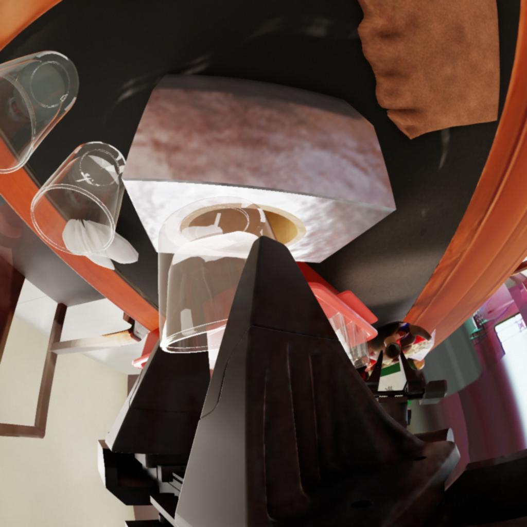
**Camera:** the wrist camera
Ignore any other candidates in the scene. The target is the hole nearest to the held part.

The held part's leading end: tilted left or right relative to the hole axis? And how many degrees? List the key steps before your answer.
Leading end at [214, 225]
30 mm back along its center line: [226, 293]
If it were straight, that would be at [210, 296]
The difference has a component of 15.8 px right
At about 2.61 px/mm, that's 15.8 / 2.61 = 6.1 mm
Its back end leans asin(6.1 / 30) = 12° that way, so its leading end points left
Answer: 12° left
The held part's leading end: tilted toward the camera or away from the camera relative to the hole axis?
Away
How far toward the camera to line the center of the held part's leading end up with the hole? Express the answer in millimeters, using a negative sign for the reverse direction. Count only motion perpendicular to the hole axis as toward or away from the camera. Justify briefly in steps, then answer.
Leading end at [214, 225], hole at [242, 233]
Gap along the axis ≈ 5.9 mm
Pushed straight in, it lands at [215, 213]
Its miss has a component of 19.1 px toward the camera
Scale that way ≈ 0.89 px/mm
Offset = 19.1 / 0.89 = 21.5 mm
Answer: -21.5
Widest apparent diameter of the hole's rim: 110 px
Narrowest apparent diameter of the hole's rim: 43 px
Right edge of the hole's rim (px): [296, 236]
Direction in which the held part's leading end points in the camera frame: [-0.22, -0.90, 0.37]
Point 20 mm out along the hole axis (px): [241, 271]
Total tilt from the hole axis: 14°
